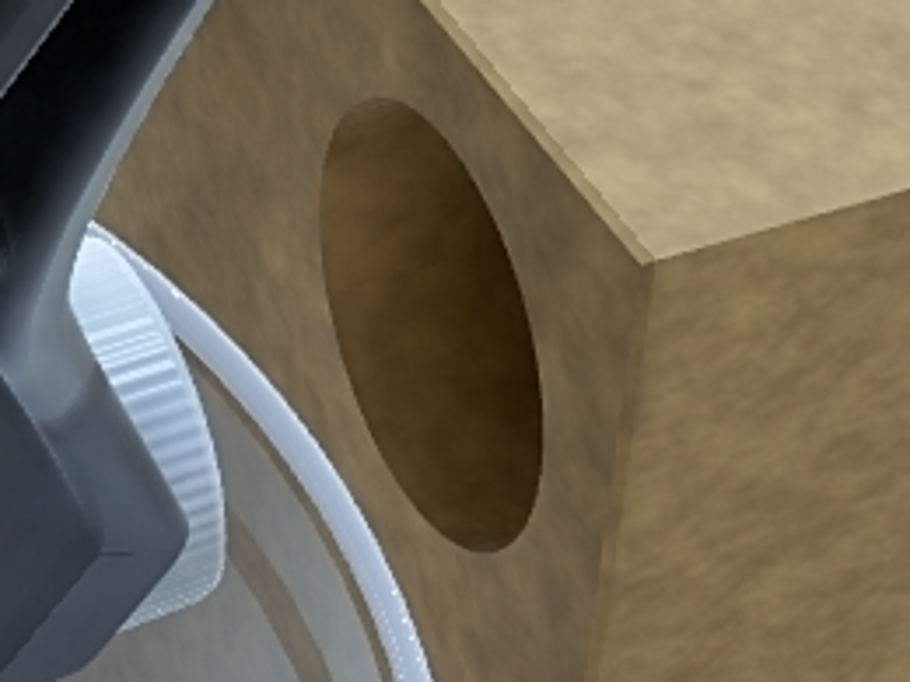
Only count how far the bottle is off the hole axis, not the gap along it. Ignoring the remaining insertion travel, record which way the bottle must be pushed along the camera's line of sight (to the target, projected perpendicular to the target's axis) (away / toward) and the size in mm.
Toward, 1.7 mm
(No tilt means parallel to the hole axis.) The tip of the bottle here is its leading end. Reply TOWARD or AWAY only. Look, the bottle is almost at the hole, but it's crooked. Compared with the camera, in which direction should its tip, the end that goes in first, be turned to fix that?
AWAY
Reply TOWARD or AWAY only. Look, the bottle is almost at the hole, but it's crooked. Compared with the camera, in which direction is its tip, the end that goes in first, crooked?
TOWARD
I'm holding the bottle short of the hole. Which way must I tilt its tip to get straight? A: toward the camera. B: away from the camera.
B
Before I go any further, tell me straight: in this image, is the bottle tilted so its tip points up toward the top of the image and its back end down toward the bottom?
Yes
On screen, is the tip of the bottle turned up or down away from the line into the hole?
up
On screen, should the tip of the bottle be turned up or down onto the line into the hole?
down
